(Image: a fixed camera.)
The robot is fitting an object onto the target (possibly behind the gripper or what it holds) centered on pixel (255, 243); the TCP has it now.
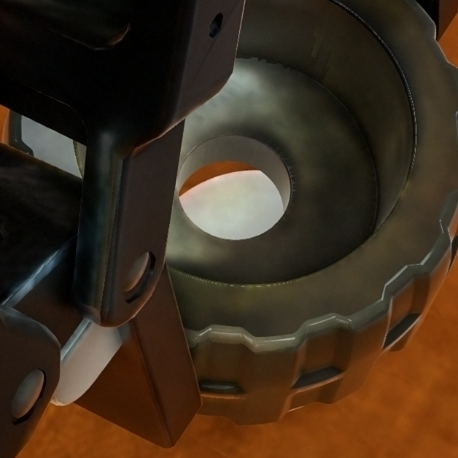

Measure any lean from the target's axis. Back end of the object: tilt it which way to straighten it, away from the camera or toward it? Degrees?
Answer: Away from the camera, 3.8°

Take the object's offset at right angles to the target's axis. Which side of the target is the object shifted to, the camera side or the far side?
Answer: The far side, 2.1 mm.

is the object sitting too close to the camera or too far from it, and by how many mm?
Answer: too far from the camera, 2.1 mm

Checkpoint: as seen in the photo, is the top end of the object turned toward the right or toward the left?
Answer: right

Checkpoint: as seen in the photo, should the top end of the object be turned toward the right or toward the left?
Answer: left

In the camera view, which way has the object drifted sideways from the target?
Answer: To the left

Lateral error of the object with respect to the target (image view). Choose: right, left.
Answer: Left

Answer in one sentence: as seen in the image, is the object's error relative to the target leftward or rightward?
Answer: Its error is leftward.
